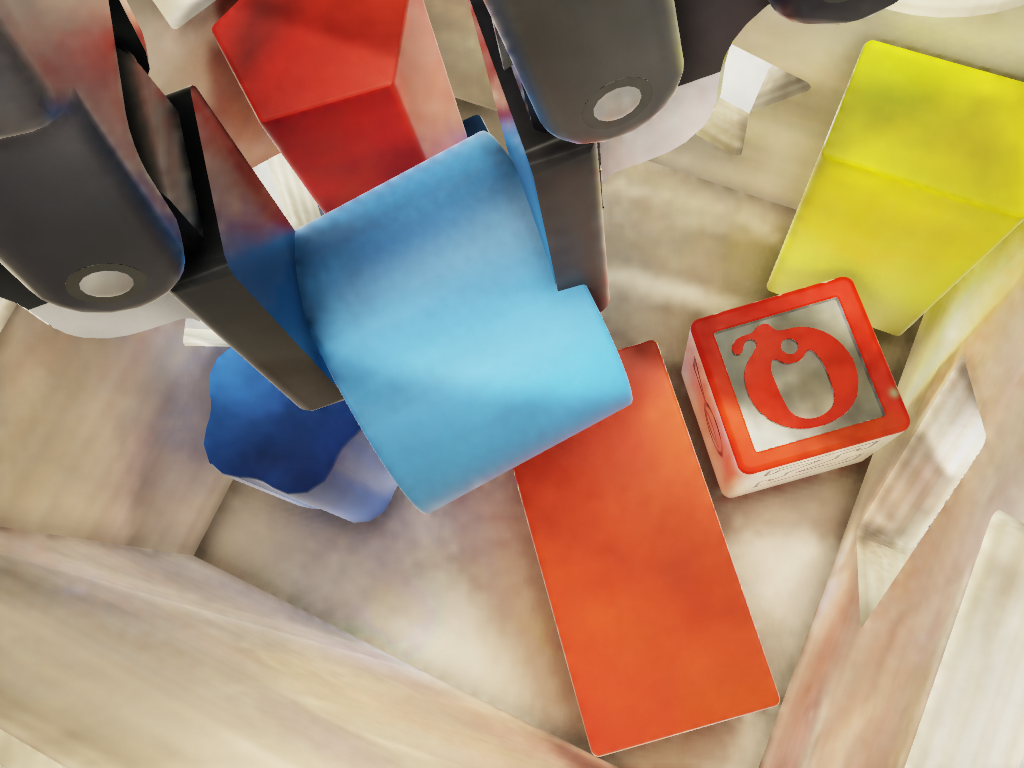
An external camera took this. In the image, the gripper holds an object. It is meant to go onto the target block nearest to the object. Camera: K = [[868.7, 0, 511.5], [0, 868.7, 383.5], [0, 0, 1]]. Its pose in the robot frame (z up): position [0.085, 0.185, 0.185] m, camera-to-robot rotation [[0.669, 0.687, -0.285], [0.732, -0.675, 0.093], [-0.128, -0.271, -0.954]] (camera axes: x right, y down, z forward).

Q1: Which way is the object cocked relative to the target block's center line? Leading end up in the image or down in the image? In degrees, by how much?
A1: 3° up

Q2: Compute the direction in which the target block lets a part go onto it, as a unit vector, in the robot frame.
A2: [0.00, 0.00, -1.00]
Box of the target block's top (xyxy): [488, 335, 785, 760]

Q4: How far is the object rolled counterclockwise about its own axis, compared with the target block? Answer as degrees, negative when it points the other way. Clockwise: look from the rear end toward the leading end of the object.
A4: 12

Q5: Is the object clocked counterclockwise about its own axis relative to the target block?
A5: Yes

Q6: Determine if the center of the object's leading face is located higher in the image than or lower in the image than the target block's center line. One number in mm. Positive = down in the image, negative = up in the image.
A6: -24.9
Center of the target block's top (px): (626, 535)
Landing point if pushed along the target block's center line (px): (495, 392)
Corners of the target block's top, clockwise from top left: (488, 386), (656, 335), (785, 706), (592, 760)
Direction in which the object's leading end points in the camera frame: [0.10, 0.22, 0.97]

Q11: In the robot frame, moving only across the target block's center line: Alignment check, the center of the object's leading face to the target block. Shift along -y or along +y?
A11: -y

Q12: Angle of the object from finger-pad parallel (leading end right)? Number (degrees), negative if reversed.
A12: 0

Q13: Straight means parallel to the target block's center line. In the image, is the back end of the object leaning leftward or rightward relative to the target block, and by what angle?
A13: Rightward, 2°

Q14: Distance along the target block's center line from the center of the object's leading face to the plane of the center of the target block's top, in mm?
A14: Can't tell exactly from nearly end-on: probably 23 to 38 mm. A look from the side would help.

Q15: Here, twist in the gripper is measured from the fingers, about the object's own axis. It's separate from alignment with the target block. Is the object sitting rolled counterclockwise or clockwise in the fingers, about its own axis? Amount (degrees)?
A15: 11° counterclockwise

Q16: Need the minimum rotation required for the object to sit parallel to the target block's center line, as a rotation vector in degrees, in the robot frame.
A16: [-1, -4, 0]
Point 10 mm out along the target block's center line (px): (626, 528)

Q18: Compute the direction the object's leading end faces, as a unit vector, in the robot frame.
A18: [-0.06, 0.02, -1.00]
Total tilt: 4°
